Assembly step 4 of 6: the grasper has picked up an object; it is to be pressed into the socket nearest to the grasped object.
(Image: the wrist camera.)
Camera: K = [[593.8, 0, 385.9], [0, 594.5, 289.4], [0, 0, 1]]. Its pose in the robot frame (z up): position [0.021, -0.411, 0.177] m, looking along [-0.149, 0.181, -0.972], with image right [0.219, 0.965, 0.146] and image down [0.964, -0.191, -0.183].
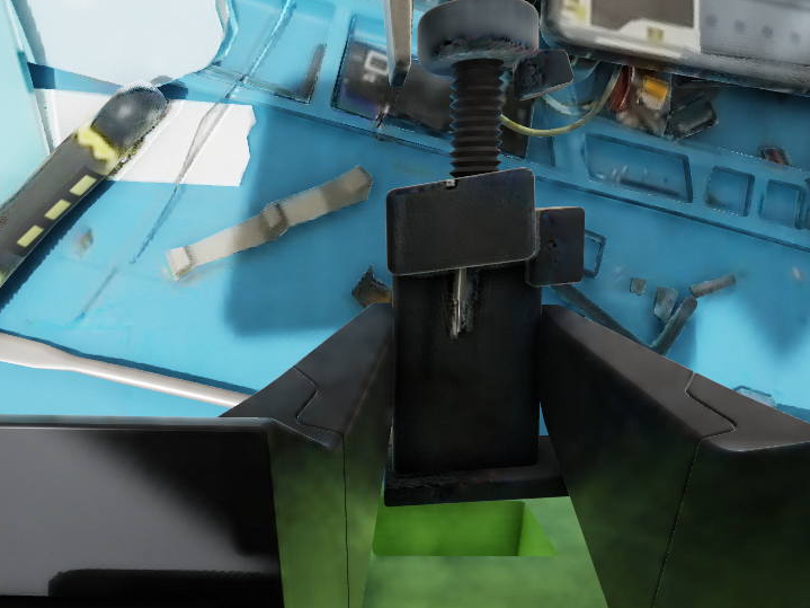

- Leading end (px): [475, 478]
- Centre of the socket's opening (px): [457, 525]
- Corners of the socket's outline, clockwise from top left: [364, 495], [524, 501], [562, 559], [373, 555]
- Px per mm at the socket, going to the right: 5.2
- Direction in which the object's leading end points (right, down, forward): [0.05, 0.99, 0.14]
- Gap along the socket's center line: 12 mm
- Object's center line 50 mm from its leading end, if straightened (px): [509, 206]
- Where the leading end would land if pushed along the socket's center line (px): [468, 536]
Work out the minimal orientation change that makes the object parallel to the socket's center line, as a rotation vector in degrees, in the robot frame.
[-2, 2, -7]
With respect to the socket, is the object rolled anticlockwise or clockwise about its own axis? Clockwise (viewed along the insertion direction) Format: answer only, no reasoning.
Clockwise
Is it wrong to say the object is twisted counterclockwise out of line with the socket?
Yes
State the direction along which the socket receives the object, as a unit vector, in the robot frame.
[0.91, -0.25, -0.34]
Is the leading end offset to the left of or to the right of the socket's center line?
Right
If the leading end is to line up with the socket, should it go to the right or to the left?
Left
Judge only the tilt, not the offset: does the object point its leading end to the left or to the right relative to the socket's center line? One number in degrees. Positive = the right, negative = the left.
8
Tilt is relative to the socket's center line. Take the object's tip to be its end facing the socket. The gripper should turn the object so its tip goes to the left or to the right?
So the tip goes to the left.
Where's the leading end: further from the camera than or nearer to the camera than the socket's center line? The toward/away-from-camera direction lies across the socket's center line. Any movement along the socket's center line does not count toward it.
Nearer
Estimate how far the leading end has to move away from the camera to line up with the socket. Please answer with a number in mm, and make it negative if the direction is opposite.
3
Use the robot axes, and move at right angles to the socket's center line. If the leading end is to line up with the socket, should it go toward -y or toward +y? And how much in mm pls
-y, 1 mm
